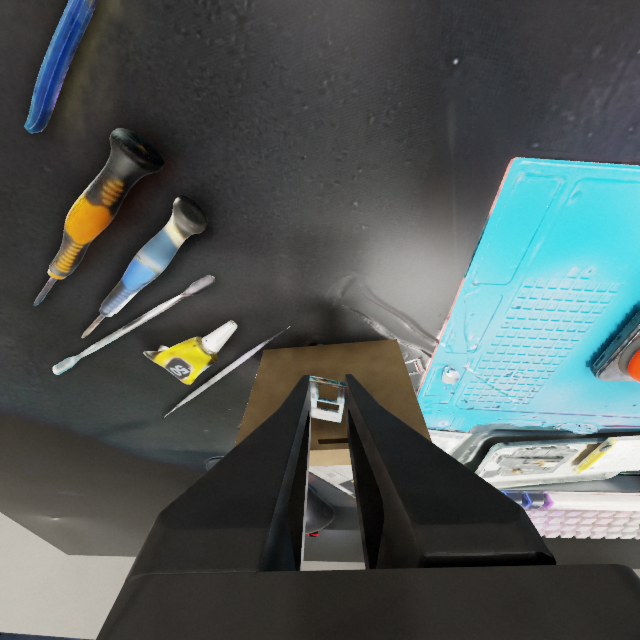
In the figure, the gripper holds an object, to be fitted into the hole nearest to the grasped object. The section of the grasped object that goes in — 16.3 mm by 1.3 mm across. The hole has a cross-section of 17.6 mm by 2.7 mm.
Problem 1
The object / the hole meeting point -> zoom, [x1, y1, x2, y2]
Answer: [260, 330, 380, 450]
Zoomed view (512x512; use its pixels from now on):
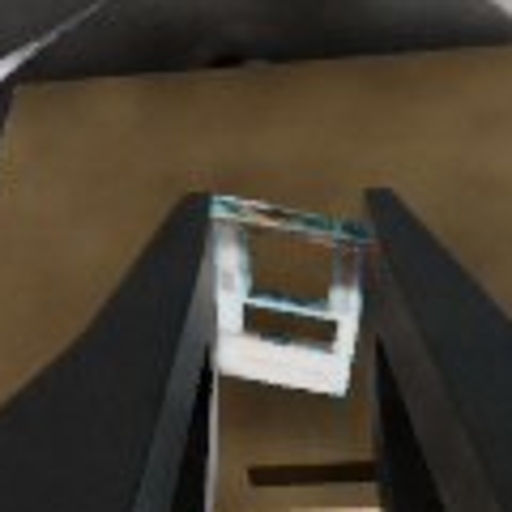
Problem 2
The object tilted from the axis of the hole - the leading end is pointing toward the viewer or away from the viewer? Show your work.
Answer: Leading end at (281, 380)
30 mm back along its center line: (292, 255)
If it were straight, that would be at (249, 213)
The difference has a component of 44.0 px toward the viewer
At about 7.17 px/mm, that's 44.0 / 7.17 = 6.1 mm
Its back end leans asin(6.1 / 30) = 12° that way, so its leading end points away from the viewer
Answer: away
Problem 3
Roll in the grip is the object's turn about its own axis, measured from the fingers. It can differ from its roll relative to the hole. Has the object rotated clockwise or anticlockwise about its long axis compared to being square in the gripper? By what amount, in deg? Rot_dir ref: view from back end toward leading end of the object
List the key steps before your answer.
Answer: Across its leading end, its midline runs from (219, 367) to (344, 392)
Square in the fingers, that would run from (217, 380) to (344, 379)
So it's rolled about 12° clockwise
Answer: 12° clockwise
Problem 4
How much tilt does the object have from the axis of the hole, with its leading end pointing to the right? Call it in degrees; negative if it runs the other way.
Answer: -7
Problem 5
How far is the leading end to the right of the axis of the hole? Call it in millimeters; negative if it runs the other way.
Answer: -2.3
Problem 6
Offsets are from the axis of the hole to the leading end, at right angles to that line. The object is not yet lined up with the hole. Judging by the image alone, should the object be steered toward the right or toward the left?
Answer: Toward the right
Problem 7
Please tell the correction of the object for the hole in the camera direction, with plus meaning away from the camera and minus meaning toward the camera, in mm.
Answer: -8.8 mm
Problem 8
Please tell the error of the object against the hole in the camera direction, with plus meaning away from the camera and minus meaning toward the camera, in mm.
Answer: +8.8 mm
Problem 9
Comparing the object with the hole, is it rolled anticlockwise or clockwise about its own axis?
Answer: clockwise
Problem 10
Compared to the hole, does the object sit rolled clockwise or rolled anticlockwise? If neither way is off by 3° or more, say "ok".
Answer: clockwise
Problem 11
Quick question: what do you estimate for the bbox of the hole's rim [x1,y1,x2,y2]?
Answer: [244, 460, 391, 487]
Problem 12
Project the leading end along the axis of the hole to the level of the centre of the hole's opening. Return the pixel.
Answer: (287, 413)
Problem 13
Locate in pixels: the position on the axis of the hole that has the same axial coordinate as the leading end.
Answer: (311, 441)
